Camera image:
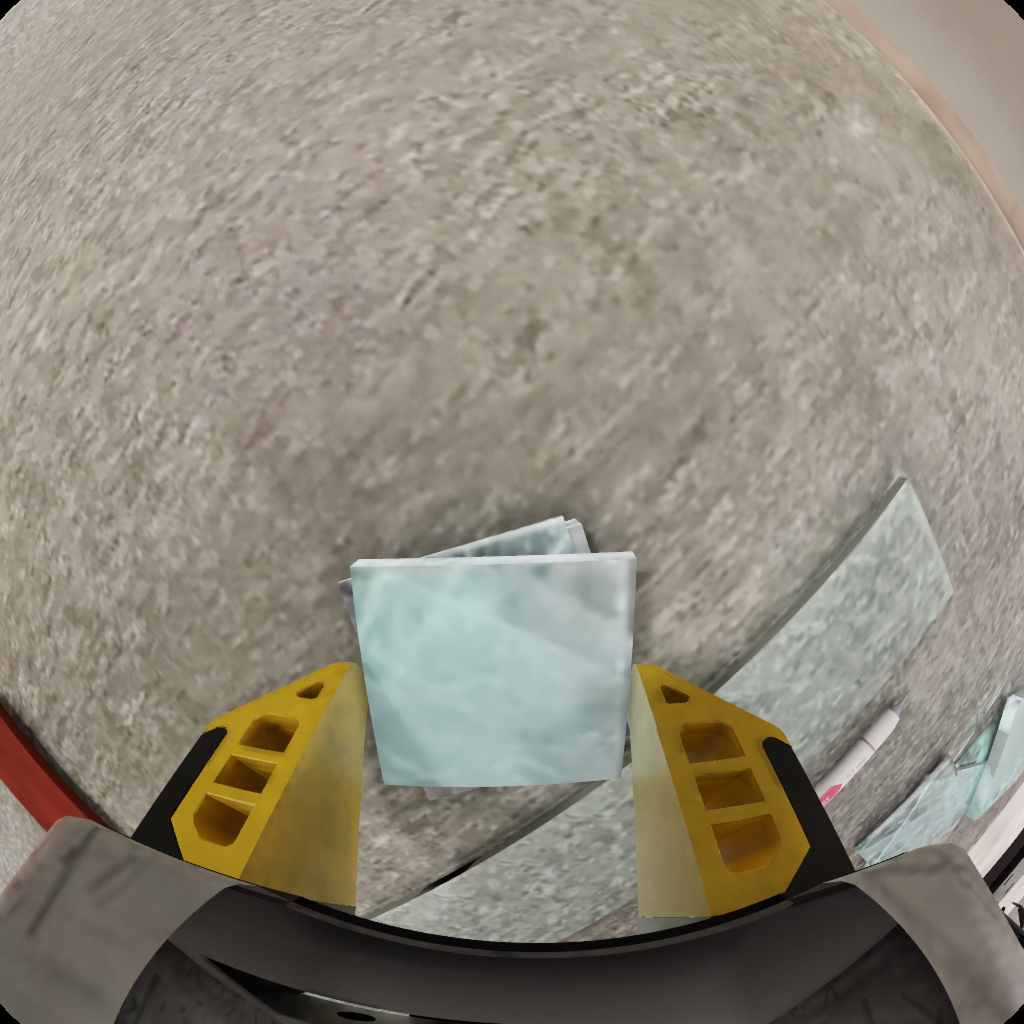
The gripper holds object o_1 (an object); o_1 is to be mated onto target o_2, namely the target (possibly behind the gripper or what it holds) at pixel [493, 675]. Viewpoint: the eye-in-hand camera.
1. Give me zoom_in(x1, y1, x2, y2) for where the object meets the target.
zoom_in(200, 190, 820, 810)
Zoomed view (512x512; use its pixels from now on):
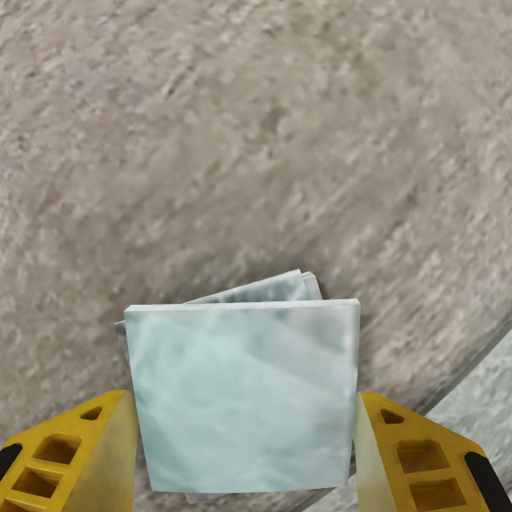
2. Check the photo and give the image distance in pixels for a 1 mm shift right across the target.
3.0
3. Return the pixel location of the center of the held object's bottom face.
(244, 405)
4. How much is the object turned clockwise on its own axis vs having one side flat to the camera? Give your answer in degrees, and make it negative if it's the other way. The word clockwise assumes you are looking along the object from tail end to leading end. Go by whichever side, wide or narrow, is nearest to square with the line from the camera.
-11
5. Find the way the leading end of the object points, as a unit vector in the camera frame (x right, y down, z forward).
[0.05, -0.20, 0.98]
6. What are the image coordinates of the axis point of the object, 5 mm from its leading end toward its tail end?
(242, 414)
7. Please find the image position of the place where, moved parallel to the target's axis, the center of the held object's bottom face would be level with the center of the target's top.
(243, 390)
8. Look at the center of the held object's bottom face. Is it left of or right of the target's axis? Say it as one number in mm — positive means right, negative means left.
+0.5
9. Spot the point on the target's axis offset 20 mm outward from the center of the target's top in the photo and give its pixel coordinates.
(243, 429)
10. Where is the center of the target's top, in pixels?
(242, 400)
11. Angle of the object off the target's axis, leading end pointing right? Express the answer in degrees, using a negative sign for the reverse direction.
+6
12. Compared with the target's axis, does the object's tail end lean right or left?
Left
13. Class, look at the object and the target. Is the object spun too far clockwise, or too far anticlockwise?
clockwise
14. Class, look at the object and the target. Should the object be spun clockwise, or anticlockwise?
anticlockwise
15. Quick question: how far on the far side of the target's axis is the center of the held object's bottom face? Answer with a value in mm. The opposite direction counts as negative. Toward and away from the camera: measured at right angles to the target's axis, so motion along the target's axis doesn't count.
-3.7
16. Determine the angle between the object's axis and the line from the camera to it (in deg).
31 degrees
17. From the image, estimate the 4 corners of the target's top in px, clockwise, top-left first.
(111, 324), (307, 265), (358, 458), (189, 504)
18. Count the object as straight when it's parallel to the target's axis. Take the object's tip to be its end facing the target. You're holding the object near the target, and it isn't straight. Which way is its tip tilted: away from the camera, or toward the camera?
toward
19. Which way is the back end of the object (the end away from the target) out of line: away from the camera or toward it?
Away from the camera
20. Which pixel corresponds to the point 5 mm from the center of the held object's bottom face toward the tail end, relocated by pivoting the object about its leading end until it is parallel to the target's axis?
(244, 412)
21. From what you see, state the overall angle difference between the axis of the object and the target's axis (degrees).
8 degrees
